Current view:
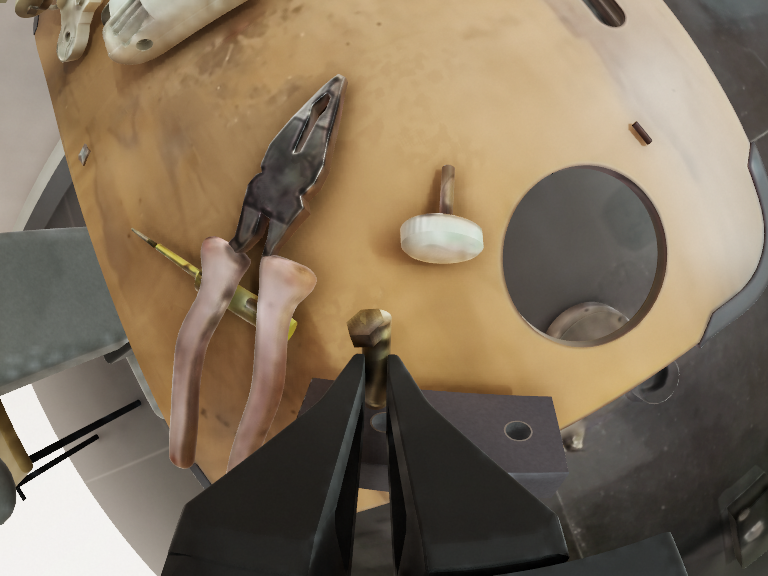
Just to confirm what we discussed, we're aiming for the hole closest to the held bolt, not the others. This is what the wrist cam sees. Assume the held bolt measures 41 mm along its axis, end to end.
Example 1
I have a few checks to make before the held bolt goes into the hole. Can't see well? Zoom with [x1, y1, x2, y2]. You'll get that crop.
[330, 330, 450, 450]
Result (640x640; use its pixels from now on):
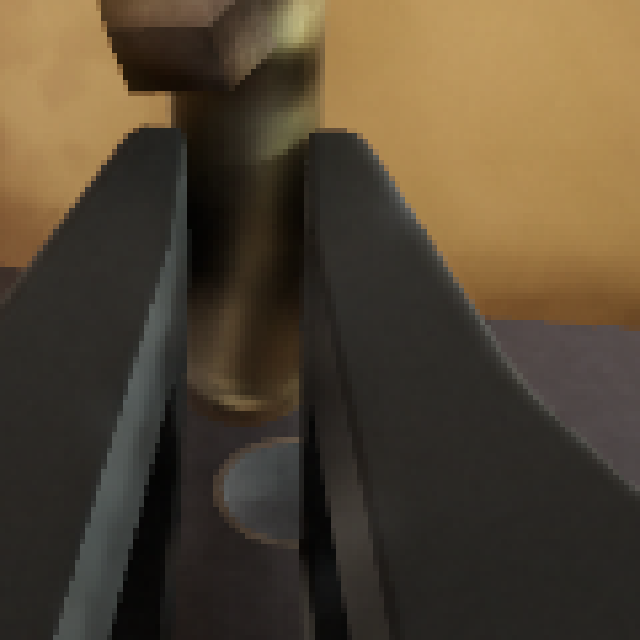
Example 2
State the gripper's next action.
Tilt the held bolt's rear end 4 deg further from the camera, pivoting on its leading end. Shift the held bolt 3.5 mm to the right and 1.9 mm nearer to the camera. Then slide it straight in.
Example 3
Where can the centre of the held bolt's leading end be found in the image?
(242, 389)
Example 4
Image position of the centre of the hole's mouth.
(295, 491)
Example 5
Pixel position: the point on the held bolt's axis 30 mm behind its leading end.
(234, 70)
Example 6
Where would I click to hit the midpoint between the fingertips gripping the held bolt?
(246, 210)
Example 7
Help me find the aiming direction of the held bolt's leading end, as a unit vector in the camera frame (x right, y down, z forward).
[0.00, 0.81, 0.59]
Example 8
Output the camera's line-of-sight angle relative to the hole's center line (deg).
38 deg
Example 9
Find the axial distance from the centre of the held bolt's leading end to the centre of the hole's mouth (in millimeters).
8.7 mm
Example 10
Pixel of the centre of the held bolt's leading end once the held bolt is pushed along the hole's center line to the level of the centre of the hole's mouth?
(244, 469)
